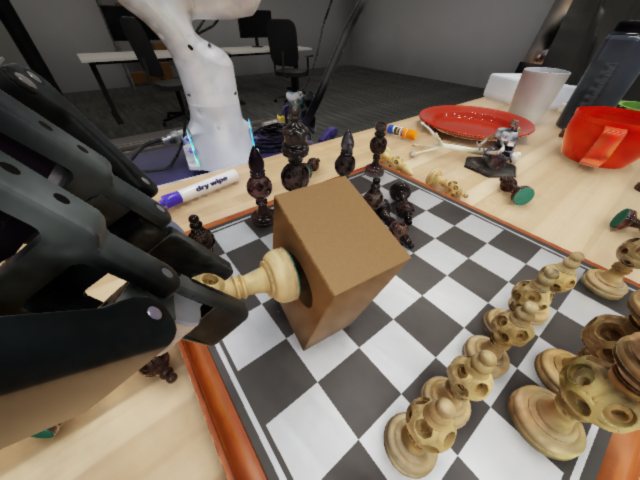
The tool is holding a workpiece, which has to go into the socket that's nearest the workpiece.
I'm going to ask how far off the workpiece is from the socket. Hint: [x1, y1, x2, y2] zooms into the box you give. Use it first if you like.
[190, 200, 340, 350]
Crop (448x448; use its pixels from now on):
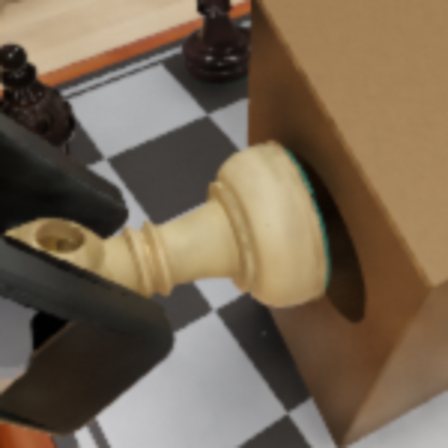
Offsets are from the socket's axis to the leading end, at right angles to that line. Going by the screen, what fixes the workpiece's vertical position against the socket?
Bring it lower
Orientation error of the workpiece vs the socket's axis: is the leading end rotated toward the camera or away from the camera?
Away
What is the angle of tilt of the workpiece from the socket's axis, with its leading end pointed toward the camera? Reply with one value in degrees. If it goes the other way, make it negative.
-4
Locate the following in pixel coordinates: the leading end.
(296, 219)
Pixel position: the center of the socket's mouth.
(321, 237)
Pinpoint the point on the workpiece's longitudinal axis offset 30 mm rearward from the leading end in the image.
(123, 273)
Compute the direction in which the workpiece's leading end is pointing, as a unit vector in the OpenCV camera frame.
[0.86, -0.23, 0.45]
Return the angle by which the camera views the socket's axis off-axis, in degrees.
75°
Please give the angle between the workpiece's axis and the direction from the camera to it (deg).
72°
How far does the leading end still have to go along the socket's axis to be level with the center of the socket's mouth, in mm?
3.6 mm
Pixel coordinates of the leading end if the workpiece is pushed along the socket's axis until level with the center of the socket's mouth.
(314, 211)
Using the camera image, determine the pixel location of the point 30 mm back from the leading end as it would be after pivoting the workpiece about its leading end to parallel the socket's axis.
(128, 289)
